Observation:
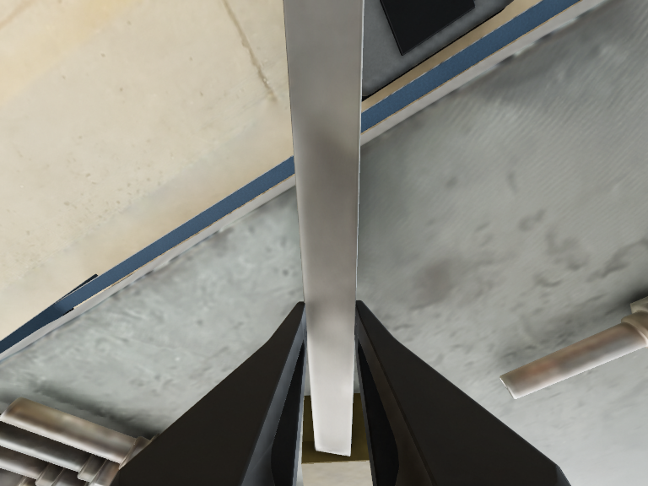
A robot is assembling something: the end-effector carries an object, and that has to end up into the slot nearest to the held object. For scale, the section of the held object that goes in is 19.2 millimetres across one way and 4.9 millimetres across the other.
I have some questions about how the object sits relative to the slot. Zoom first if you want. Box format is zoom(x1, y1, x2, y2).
zoom(250, 346, 390, 486)
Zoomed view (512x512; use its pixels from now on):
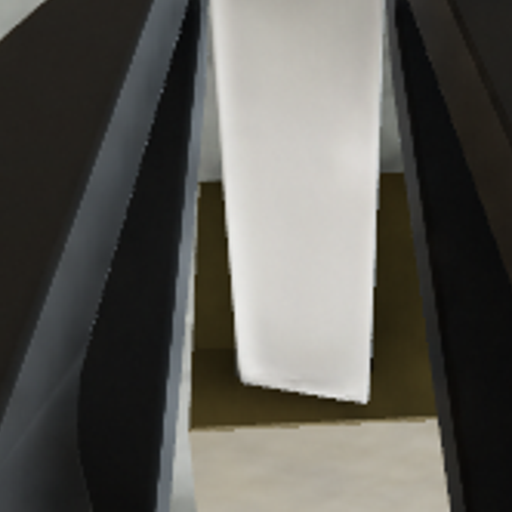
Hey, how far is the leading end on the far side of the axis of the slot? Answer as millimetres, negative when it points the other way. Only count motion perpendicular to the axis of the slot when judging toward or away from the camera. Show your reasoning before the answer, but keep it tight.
Leading end at x=305, y=376, slot at x=304, y=351
Gap along the axis ≈ 0.0 mm
Pushed straight in, it lands at x=305, y=376
Its miss has a component of 25.2 px closer to the camera
Scale that way ≈ 7.28 px/mm
Offset = 25.2 / 7.28 = 3.5 mm
Answer: -3.5
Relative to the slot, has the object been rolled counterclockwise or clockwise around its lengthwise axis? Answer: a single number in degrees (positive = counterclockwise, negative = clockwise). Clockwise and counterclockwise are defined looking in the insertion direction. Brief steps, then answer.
Across its leading end, its midline runs from x=242, y=366 to x=369, y=386
Matched to the slot, that would run from x=241, y=379 to x=368, y=373
So it's rolled about 11° clockwise
Answer: -11
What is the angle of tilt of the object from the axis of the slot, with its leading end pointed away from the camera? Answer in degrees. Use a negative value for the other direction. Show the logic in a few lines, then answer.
Leading end at x=305, y=376
50 mm back along its center line: x=299, y=143
If it were straight, that would be at x=301, y=146
The difference has a component of 2.6 px farther from the camera
At about 7.0 px/mm, that's 2.6 / 7.0 = 0.4 mm
Its back end leans asin(0.4 / 50) = 0° that way
Answer: 0
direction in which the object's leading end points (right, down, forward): [0.03, 0.91, 0.41]
